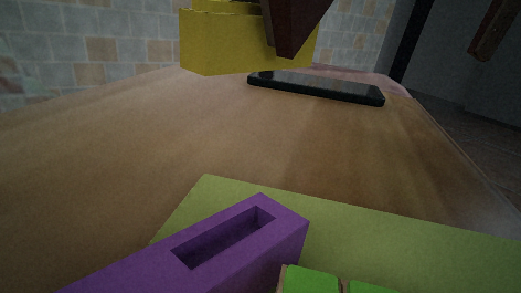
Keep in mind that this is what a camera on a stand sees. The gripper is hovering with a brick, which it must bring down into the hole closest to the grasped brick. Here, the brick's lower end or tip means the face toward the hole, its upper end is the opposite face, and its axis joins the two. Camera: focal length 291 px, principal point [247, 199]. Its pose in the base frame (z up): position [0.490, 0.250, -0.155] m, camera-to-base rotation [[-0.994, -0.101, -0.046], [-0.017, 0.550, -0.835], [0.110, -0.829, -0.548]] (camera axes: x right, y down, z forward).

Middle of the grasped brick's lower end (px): [253, 66]
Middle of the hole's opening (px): [228, 232]
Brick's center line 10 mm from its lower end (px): [258, 12]
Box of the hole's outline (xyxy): [169, 205, 276, 270]
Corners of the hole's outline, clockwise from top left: [169, 250], [255, 205], [276, 218], [190, 270]
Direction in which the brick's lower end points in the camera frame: [-0.10, 0.82, 0.56]
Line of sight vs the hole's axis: 50°
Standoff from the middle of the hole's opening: 42.9 mm
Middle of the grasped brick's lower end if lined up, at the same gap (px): [244, 70]
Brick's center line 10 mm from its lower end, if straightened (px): [259, 12]
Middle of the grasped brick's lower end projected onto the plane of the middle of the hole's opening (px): [235, 222]
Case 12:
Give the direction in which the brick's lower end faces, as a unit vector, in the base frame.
[-0.01, -0.02, -1.00]
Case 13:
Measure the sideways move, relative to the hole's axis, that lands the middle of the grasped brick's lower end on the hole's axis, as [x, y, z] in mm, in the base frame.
[1.8, 5.0, 0.0]
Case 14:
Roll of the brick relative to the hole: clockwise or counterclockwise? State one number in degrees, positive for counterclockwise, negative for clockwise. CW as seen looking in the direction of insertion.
-3
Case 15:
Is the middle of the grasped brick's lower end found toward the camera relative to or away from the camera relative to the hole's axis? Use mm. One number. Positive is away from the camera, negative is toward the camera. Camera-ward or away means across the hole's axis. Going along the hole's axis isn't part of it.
+5.0
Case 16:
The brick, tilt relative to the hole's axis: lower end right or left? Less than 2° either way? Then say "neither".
neither
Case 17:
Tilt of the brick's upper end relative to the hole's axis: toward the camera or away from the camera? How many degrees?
Toward, 1°
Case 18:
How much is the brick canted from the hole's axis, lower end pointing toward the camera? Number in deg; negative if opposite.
-1
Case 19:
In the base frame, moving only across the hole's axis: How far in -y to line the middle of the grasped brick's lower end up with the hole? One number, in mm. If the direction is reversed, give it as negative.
-5.0
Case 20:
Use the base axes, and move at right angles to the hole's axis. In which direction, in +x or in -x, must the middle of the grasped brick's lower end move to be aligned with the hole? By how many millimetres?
+x, 1.8 mm
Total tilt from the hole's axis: 1°
